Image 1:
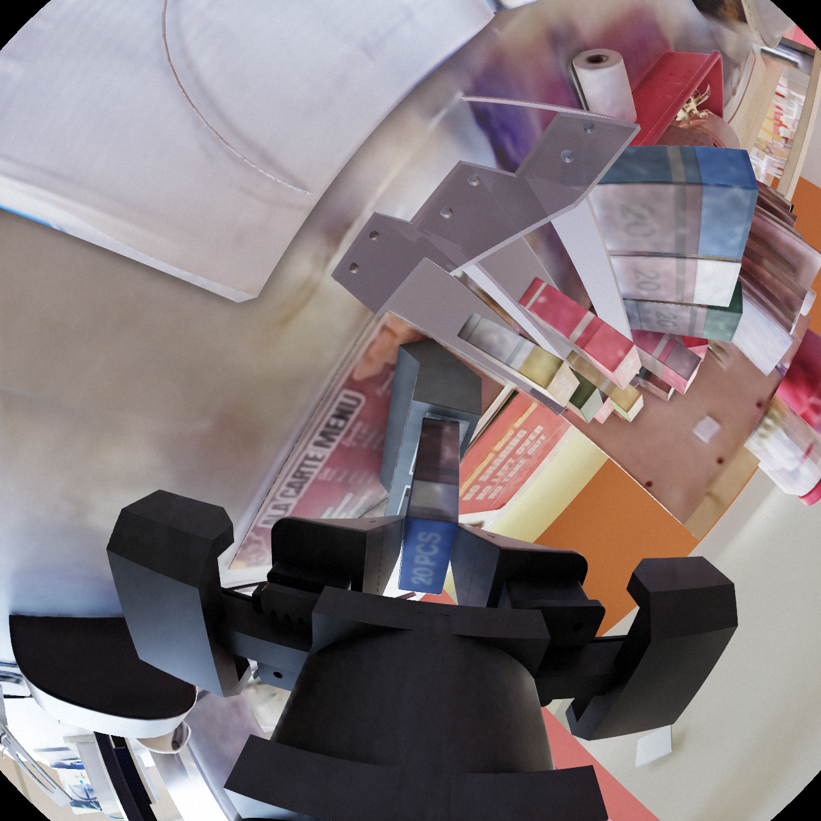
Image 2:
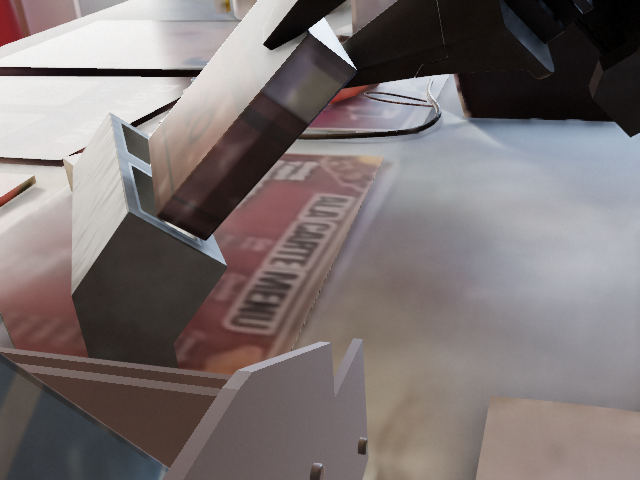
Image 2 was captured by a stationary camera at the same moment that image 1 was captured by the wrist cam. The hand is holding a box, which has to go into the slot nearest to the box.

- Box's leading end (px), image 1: [436, 456]
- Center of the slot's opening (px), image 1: [436, 450]
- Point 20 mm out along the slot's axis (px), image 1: [433, 474]
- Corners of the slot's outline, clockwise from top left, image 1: [427, 416], [466, 425], [444, 479], [411, 472]
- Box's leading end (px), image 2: [175, 187]
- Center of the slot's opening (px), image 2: [162, 200]
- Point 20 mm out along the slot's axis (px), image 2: [190, 160]
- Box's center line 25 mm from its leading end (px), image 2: [213, 142]
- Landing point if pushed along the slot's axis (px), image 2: [164, 204]
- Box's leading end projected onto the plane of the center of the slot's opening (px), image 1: [437, 447]
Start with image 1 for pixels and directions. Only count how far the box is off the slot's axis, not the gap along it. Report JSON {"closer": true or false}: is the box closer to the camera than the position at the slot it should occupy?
{"closer": true}
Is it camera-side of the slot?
Yes.
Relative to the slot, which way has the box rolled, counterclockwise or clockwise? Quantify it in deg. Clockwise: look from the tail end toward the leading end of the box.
Counterclockwise, 7 degrees
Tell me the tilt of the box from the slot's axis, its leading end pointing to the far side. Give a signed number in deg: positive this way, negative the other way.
14
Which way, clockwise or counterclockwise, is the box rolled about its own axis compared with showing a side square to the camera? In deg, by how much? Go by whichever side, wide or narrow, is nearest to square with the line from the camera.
Clockwise, 2 degrees
